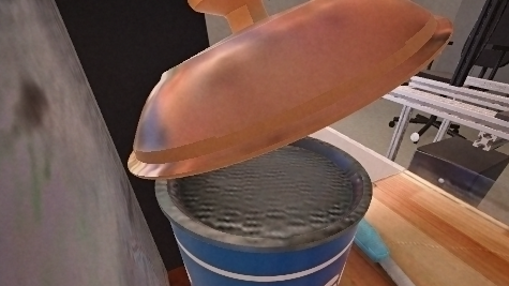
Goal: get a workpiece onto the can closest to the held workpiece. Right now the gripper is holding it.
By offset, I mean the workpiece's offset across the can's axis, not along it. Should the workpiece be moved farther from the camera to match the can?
No
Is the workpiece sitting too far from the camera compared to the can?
Yes
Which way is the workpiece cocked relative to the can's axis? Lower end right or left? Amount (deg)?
26 degrees right
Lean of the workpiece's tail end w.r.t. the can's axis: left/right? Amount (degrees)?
26 degrees left
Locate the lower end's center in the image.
(275, 84)
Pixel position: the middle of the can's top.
(271, 167)
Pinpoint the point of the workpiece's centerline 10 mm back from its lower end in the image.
(258, 44)
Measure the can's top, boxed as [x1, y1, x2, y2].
[154, 129, 373, 246]
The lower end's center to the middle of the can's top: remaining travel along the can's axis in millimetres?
24.9 mm
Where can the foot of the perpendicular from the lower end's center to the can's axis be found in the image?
(273, 87)
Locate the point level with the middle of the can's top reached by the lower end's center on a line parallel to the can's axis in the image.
(273, 161)
